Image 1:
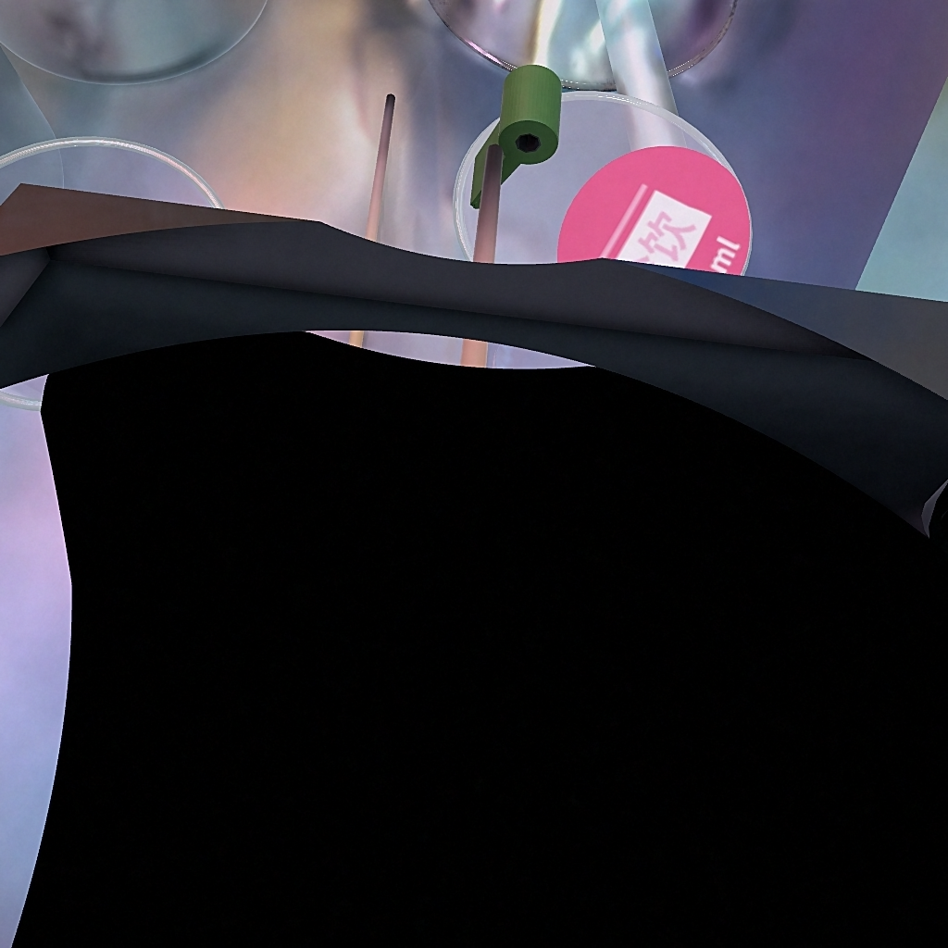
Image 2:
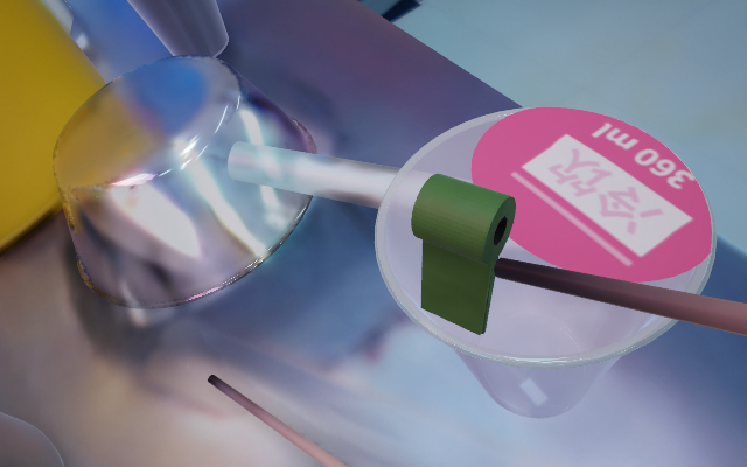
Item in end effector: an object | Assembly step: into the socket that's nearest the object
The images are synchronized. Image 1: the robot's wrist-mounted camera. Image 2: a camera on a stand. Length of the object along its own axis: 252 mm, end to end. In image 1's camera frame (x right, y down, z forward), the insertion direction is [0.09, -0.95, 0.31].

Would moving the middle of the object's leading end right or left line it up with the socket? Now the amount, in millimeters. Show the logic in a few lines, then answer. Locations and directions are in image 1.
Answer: Leading end at [494, 151], socket at [528, 143]
Gap along the axis ≈ 4.3 mm
Pushed straight in, it lands at [496, 139]
Its miss has a component of 32.2 px left
Scale that way ≈ 3.52 px/mm
Offset = 32.2 / 3.52 = 9.1 mm
So: Right, 9.1 mm

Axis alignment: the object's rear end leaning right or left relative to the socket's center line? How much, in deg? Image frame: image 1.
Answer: 0 degrees

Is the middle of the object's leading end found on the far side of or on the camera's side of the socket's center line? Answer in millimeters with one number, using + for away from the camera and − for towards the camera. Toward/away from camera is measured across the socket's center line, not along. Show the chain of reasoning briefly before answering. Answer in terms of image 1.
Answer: Image 1: leading end at [494, 151], socket at [528, 143]
Image 2: leading end at [499, 267], socket at [500, 231]
Let g be the gap along the axis, d the offset away from image 1's camera, and s the offset to the right in image 1
s ≈ -9.2 mm
In image 1 it looks 2.7 mm out along the axis: 0.74 g + 0.67 d + 0.02 s = 2.7
In image 2 it looks 2.7 mm out along the axis: 0.96 g + 0.25 d + 0.14 s = 2.7
Solving: g = 4.3 mm, d = -0.4 mm
So: -0.4

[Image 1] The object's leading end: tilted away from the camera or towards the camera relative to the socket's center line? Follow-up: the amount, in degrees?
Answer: Away, 19 degrees
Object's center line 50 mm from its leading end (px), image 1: [483, 263]
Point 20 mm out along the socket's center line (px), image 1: [523, 201]
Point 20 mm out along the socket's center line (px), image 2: [585, 261]
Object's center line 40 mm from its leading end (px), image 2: [703, 310]
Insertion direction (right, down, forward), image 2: [-0.80, -0.33, 0.50]
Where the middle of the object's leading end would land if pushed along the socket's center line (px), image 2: [482, 261]

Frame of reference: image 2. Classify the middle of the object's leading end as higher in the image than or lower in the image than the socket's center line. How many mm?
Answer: Lower, 8.0 mm

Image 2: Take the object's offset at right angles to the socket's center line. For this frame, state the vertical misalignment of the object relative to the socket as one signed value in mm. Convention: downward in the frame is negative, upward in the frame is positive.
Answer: -8.0 mm

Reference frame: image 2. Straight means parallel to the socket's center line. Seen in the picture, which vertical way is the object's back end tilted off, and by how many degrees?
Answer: Up, 9°

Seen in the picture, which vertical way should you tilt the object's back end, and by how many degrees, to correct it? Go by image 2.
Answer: Down, 9°

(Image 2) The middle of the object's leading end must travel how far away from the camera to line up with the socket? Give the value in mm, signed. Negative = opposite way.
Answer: 4.5

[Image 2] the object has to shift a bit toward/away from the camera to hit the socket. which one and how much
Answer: away, 4.5 mm
